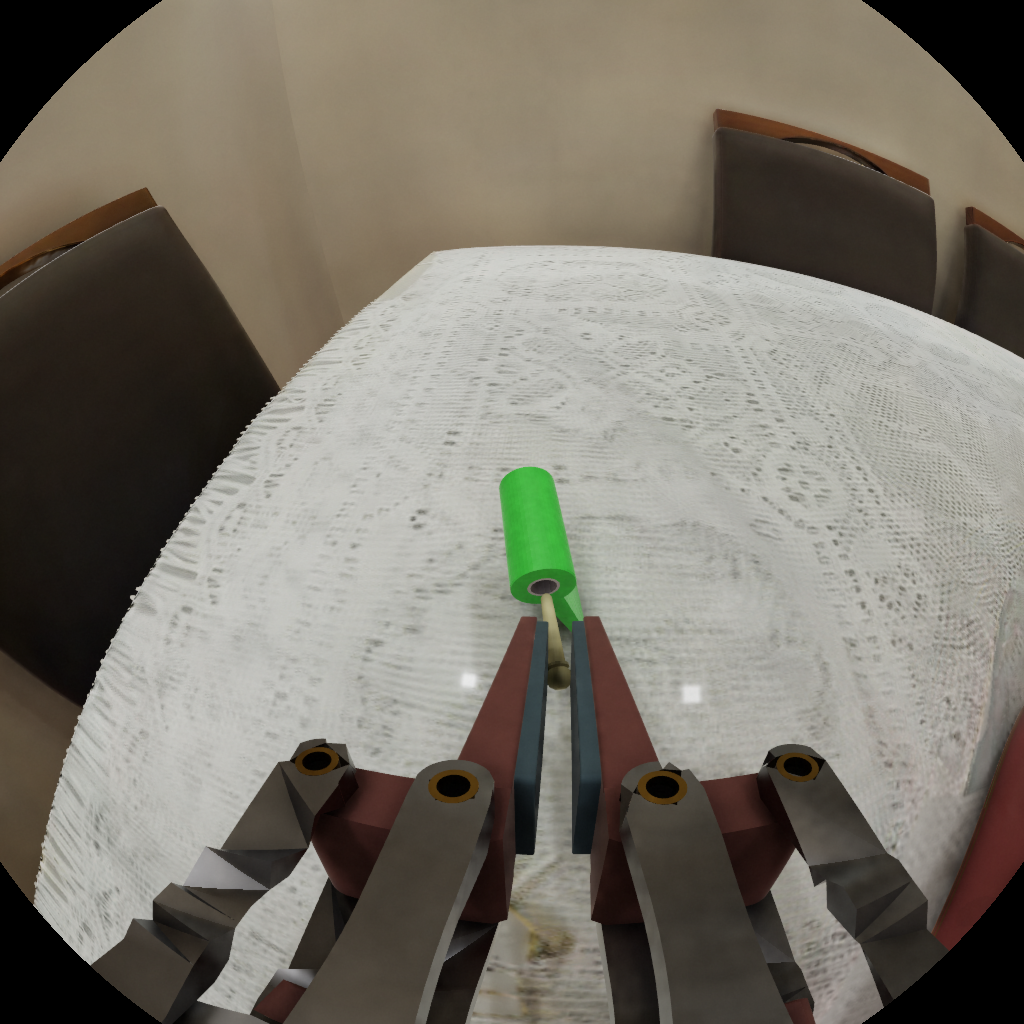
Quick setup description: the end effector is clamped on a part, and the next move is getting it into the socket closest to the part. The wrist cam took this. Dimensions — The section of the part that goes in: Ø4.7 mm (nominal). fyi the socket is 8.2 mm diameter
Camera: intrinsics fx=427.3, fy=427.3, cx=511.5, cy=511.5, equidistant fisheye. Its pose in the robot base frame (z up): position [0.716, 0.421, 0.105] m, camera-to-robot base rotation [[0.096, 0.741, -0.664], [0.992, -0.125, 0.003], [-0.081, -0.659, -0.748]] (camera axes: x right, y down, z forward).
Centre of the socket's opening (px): [543, 587]
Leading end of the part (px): [545, 595]
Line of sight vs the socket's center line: 59 deg
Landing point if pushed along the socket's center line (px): [545, 590]
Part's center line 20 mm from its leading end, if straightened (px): [555, 655]
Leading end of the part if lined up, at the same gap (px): [544, 592]
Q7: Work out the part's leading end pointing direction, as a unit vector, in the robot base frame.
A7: [-1.00, 0.00, -0.01]
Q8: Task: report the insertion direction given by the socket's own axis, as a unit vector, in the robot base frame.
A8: [-1.00, 0.00, 0.00]
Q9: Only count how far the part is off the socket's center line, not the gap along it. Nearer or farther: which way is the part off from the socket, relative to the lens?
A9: Farther
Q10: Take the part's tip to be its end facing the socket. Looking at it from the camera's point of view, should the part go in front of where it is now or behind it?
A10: front
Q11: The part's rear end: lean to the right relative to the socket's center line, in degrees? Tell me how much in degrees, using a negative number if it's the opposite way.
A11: 0
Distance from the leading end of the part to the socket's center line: 2.1 mm
